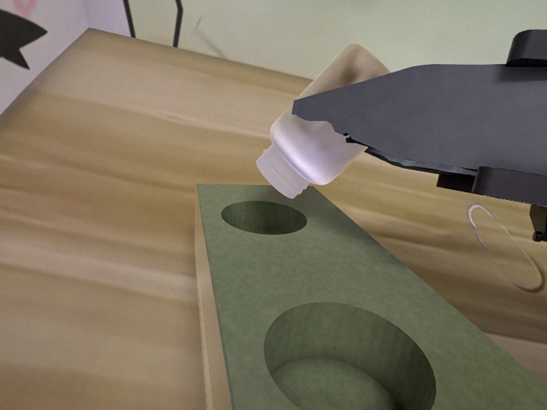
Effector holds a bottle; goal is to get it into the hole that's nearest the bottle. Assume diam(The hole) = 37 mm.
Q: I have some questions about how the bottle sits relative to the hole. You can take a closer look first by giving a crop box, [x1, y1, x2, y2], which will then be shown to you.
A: [200, 20, 470, 290]
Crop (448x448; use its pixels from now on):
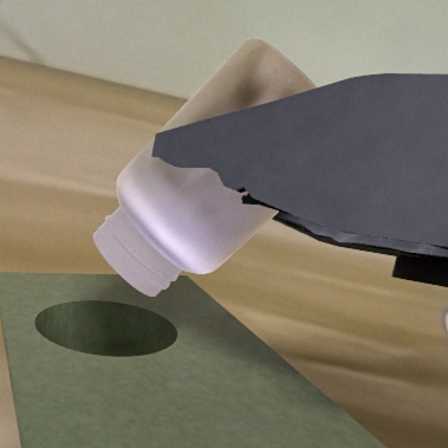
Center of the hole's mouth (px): (106, 325)
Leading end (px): (125, 264)
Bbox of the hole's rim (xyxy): [35, 300, 176, 356]
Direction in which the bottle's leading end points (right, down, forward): [-0.69, 0.66, 0.30]
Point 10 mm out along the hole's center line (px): (110, 288)
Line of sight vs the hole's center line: 68°
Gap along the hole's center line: 17 mm
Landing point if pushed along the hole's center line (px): (118, 326)
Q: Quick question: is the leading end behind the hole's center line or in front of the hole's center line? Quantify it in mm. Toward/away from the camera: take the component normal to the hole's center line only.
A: 0 mm
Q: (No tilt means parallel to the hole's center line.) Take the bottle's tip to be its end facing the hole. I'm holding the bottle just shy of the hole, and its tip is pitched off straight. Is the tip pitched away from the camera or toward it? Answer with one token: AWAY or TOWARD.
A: AWAY
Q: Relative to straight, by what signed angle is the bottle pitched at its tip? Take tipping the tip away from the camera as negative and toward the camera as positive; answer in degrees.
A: -3°
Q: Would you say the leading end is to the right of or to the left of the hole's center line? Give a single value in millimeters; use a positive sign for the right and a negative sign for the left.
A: 3
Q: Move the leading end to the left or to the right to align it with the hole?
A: Left
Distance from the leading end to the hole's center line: 3 mm
